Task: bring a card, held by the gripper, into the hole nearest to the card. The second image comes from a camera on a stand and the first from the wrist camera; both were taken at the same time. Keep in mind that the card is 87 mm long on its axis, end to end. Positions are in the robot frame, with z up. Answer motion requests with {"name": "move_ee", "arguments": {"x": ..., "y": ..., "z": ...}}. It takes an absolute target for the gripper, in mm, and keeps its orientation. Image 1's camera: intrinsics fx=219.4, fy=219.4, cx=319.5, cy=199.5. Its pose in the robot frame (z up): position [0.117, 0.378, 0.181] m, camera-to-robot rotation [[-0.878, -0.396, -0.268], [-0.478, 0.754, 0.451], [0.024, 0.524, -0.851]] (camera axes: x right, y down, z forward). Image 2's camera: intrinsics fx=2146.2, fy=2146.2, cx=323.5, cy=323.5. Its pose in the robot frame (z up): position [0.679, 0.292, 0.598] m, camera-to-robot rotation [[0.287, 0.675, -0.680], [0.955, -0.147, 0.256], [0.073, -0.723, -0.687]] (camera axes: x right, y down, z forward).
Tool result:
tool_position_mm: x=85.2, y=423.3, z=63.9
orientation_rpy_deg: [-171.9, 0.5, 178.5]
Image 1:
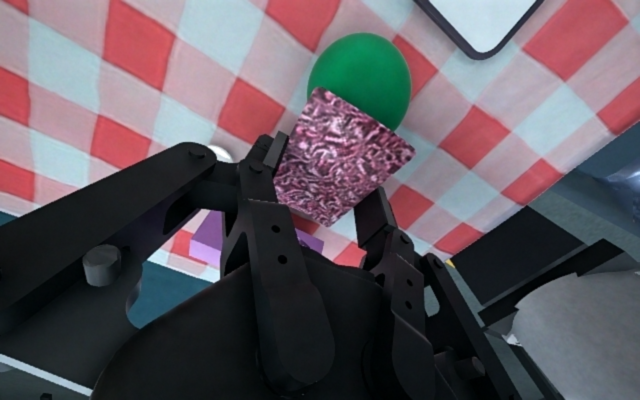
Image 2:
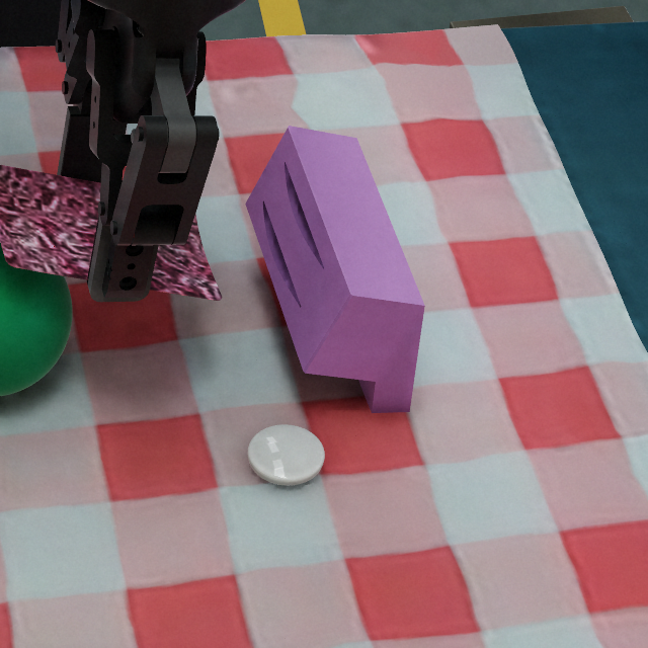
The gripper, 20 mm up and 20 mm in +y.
{"name": "move_ee", "arguments": {"x": 85.2, "y": 443.3, "z": 83.9}}
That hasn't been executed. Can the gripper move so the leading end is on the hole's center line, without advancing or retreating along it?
{"name": "move_ee", "arguments": {"x": 86.7, "y": 424.5, "z": 67.2}}
